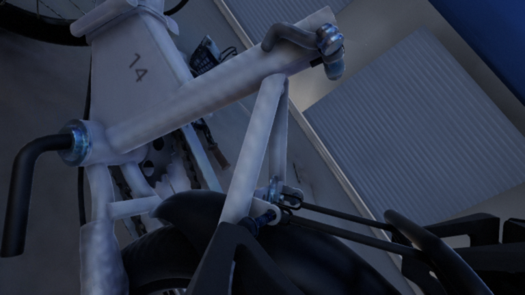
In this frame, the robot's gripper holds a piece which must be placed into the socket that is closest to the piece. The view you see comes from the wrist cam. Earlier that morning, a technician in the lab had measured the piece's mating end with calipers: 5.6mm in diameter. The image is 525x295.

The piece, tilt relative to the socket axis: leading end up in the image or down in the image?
Up
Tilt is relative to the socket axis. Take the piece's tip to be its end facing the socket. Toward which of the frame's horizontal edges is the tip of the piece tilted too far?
Toward the top edge
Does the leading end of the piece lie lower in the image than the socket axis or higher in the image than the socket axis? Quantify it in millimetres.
Lower, 0.2 mm
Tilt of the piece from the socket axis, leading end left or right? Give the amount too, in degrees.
Right, 17°
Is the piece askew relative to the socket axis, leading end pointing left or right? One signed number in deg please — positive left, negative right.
-17
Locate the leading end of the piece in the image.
(268, 216)
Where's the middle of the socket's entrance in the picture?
(270, 215)
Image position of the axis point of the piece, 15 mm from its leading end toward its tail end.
(252, 225)
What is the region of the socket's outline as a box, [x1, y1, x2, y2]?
[265, 209, 276, 221]
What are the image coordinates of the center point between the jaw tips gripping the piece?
(231, 226)
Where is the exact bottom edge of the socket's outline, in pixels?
(270, 221)
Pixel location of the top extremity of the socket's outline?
(270, 209)
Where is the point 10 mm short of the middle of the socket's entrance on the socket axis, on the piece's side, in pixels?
(265, 219)
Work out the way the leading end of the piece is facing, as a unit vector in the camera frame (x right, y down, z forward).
[0.60, -0.07, 0.80]
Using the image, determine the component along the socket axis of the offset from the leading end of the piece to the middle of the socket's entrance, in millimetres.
3.4 mm
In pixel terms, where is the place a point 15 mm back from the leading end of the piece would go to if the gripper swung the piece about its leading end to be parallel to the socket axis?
(259, 224)
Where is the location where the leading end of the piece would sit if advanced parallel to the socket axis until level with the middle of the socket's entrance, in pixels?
(270, 215)
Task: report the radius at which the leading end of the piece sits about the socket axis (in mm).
0.2 mm
